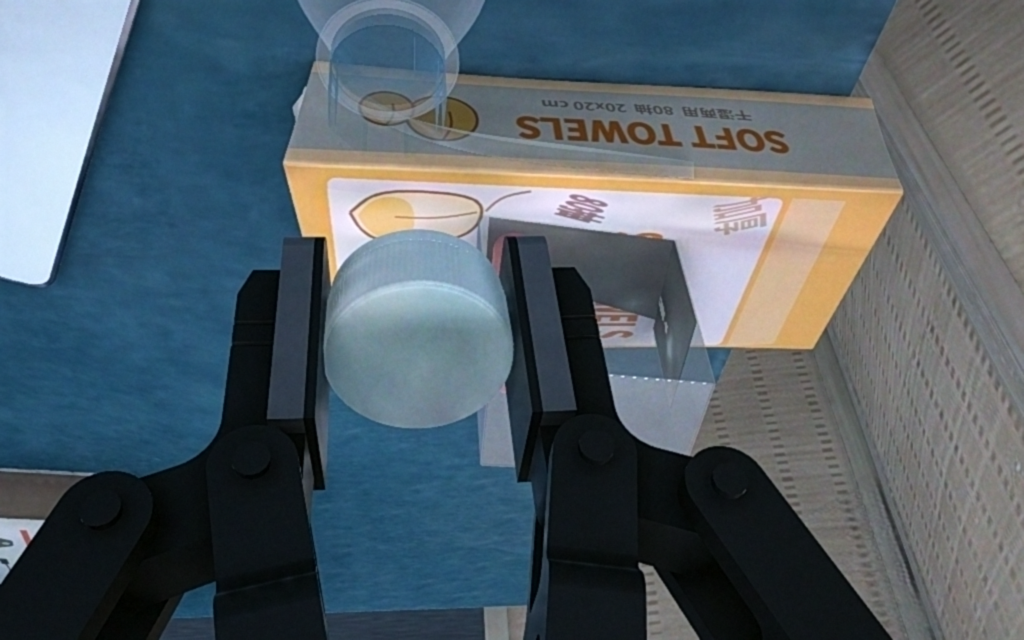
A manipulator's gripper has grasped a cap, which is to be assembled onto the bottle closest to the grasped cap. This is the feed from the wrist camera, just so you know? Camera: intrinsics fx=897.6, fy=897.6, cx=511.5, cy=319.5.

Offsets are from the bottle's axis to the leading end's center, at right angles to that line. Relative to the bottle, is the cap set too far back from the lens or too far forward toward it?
Too far back from the lens, 2.9 mm.
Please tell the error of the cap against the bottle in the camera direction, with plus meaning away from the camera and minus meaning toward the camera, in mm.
+2.9 mm
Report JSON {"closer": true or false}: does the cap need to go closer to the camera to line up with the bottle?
{"closer": true}
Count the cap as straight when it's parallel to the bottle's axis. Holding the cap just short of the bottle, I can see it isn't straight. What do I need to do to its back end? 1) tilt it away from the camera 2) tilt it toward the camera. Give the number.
1
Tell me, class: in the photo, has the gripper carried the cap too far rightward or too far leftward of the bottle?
It has carried it too far rightward.
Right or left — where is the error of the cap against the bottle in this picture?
Right
